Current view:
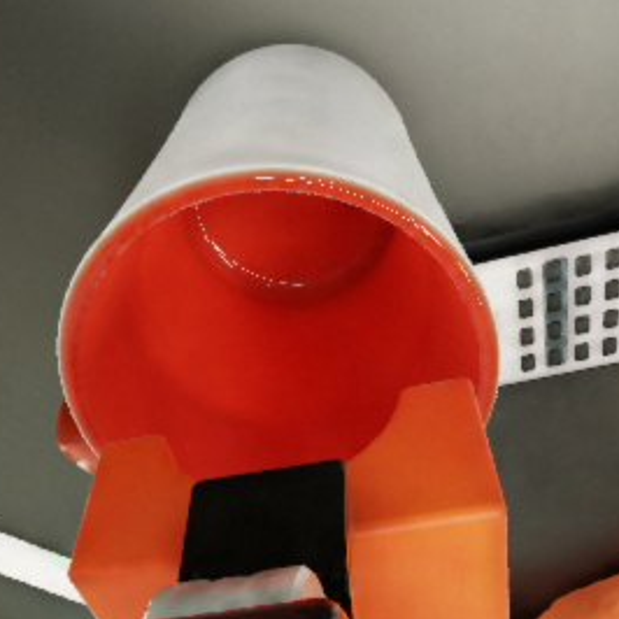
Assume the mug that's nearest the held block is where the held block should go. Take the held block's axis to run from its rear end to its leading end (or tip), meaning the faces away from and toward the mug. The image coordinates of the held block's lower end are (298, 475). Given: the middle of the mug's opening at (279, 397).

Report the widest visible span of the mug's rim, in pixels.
410 px
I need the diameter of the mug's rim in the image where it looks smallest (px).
342 px
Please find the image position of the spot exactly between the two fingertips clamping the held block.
(302, 564)
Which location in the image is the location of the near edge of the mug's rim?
(285, 190)
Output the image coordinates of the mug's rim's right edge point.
(479, 407)
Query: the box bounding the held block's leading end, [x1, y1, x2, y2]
[100, 372, 479, 556]
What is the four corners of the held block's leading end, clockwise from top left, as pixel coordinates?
(100, 441), (470, 372), (479, 507), (162, 556)
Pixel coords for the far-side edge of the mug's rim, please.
(275, 536)
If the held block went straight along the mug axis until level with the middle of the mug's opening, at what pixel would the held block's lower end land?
(300, 373)
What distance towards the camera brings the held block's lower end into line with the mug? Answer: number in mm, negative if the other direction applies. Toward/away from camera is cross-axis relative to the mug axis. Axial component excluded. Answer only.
-6.1
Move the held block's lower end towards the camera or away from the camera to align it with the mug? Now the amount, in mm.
away, 6.1 mm
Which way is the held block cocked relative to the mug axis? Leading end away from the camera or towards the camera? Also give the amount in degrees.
0 deg
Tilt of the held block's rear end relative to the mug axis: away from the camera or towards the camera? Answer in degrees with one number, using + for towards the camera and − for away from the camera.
0
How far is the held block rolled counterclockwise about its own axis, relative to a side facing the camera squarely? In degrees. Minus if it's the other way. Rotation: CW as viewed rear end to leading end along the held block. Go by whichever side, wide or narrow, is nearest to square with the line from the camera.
13
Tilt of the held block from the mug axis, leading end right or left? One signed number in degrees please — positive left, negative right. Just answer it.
1
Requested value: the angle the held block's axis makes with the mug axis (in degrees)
1 deg
